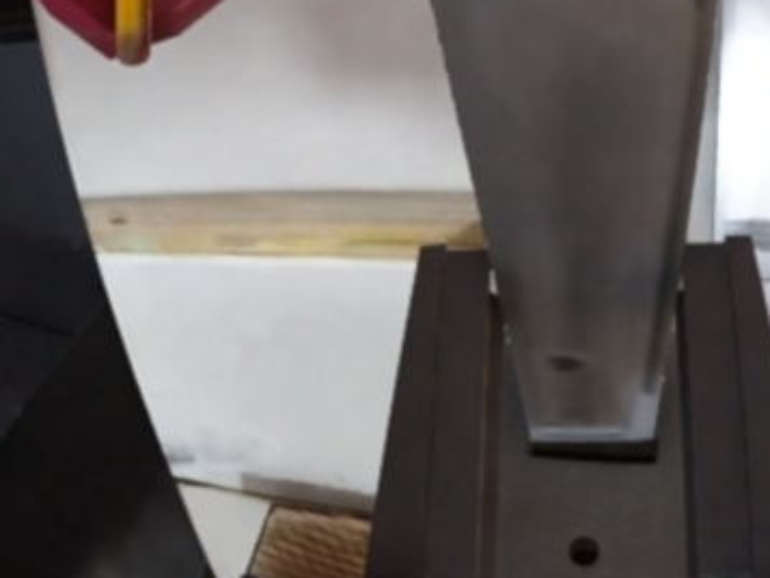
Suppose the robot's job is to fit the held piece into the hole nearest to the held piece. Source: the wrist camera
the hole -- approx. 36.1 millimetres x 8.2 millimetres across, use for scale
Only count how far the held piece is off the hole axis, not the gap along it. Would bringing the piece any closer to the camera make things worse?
No
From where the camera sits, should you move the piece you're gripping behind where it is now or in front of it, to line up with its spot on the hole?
In front
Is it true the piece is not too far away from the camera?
No
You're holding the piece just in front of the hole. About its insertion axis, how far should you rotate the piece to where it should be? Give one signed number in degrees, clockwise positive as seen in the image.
+5°
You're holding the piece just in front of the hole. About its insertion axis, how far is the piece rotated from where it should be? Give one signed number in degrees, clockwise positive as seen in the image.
-5°
